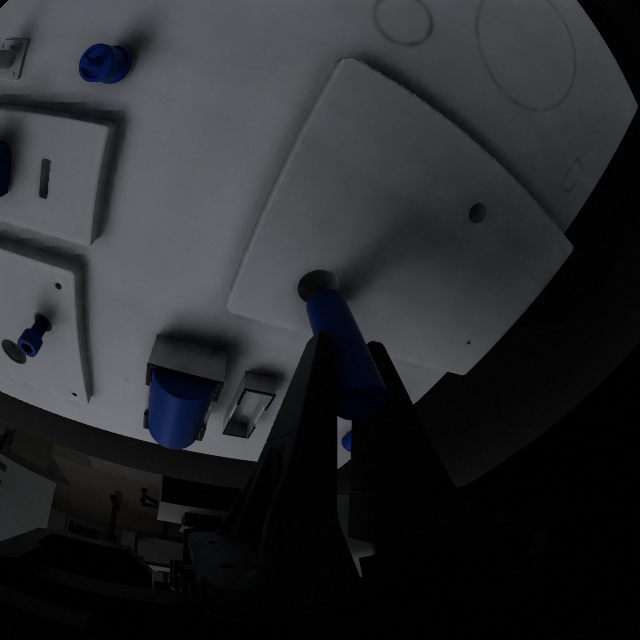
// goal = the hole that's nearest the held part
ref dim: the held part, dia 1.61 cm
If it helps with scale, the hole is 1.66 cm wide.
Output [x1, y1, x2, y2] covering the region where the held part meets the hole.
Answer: [210, 230, 420, 440]
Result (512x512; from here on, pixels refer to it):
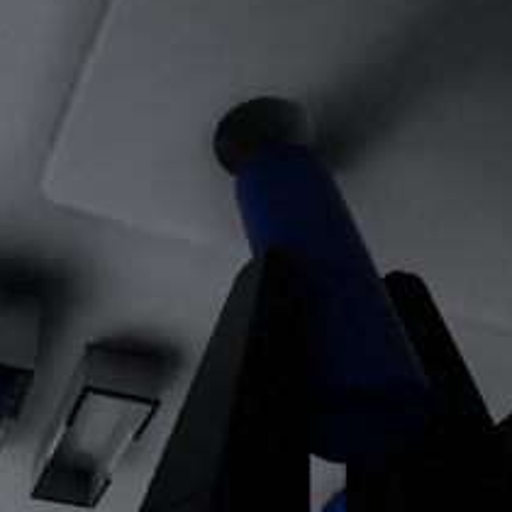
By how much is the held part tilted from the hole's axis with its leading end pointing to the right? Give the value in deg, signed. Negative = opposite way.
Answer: -4
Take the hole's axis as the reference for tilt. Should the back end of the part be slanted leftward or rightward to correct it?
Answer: It should be slanted leftward.
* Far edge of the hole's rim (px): (275, 180)
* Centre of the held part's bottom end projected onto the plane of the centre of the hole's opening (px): (278, 166)
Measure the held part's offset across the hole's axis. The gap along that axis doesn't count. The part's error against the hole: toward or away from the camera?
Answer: Away
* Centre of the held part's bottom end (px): (282, 183)
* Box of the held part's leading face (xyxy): [233, 141, 329, 222]
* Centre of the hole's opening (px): (265, 141)
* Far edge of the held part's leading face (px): (291, 220)
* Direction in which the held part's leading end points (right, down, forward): [-0.20, -0.61, 0.77]
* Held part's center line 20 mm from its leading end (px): (312, 263)
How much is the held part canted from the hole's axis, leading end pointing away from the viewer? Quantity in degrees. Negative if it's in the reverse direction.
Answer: +1
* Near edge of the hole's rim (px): (254, 98)
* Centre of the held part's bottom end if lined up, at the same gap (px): (269, 158)
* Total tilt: 4 deg
